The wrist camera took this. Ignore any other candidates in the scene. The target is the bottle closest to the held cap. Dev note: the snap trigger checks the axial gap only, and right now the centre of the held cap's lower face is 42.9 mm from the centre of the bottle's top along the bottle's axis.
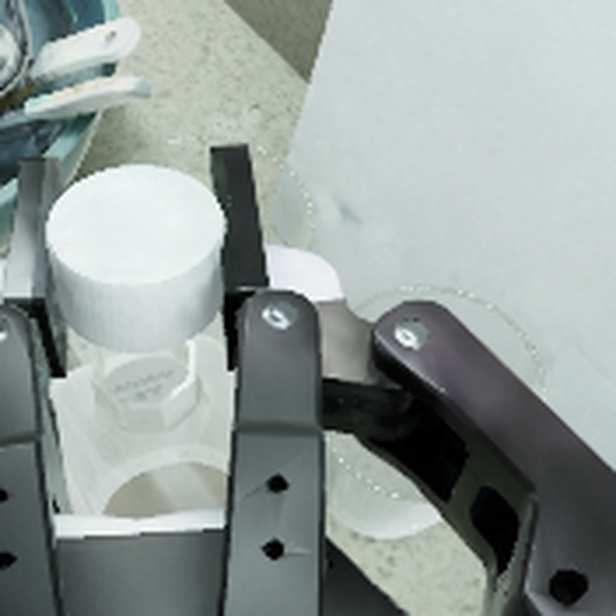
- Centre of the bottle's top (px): (142, 360)
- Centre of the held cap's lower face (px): (141, 288)
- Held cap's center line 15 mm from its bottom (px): (135, 228)
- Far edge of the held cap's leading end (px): (130, 231)
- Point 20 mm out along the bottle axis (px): (134, 319)
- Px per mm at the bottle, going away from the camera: 3.9
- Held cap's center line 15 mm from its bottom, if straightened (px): (134, 242)
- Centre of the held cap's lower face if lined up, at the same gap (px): (123, 261)
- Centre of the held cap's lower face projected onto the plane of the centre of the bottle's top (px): (157, 384)
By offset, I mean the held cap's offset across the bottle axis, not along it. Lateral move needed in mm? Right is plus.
-2.3 mm
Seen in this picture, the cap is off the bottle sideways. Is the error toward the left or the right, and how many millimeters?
Toward the right, 2.3 mm
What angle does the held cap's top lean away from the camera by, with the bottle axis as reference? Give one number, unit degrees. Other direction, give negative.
+12
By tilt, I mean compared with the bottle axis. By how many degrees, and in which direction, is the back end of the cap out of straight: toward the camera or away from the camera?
12°, away from the camera
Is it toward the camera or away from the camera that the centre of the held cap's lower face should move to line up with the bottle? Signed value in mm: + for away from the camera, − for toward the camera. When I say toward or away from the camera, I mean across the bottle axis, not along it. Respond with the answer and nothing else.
+6.3
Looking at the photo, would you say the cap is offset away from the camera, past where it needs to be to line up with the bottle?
No
